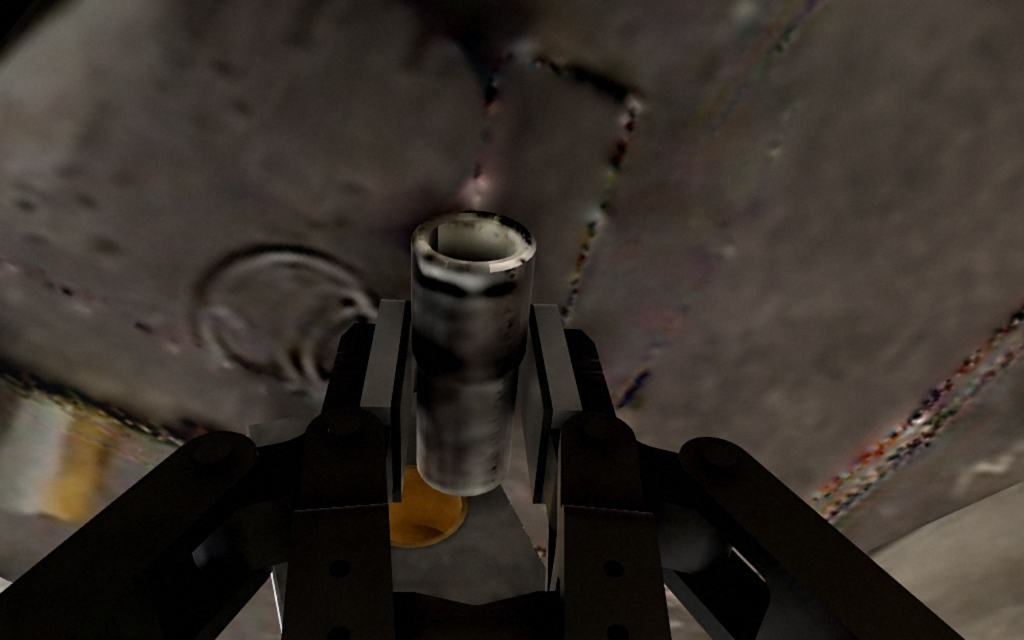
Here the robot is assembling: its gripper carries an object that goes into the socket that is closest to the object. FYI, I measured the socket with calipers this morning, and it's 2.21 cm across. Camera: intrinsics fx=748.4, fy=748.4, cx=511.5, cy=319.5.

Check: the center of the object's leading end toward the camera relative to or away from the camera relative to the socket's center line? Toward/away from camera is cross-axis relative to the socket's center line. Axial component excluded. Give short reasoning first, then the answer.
Leading end at (463, 465), socket at (412, 503)
Gap along the axis ≈ 7.7 mm
Pushed straight in, it lands at (462, 489)
Its miss has a component of 14.2 px away from the camera
Scale that way ≈ 3.24 px/mm
Offset = 14.2 / 3.24 = 4.4 mm
Answer: Away
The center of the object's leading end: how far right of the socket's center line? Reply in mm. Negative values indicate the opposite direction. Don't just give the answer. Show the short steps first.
Leading end at (463, 465), socket at (412, 503)
Gap along the axis ≈ 7.7 mm
Pushed straight in, it lands at (462, 489)
Its miss has a component of 49.1 px right
Scale that way ≈ 4.39 px/mm
Offset = 49.1 / 4.39 = 11.2 mm
Answer: 11.2
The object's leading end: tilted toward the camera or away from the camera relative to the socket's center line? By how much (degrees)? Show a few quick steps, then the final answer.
If it were straight, the object would be seen about 46° from end-on
It's seen about 45° from end-on
Its back end leans 46 - 45 = 1° toward the camera, so its leading end points away from the camera
Answer: Away, 1°
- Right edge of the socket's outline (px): (462, 503)
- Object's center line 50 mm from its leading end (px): (472, 275)
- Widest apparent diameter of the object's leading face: 93 px
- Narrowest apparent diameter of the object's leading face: 67 px
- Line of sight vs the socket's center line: 43°
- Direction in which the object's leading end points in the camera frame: [-0.07, 0.82, 0.56]
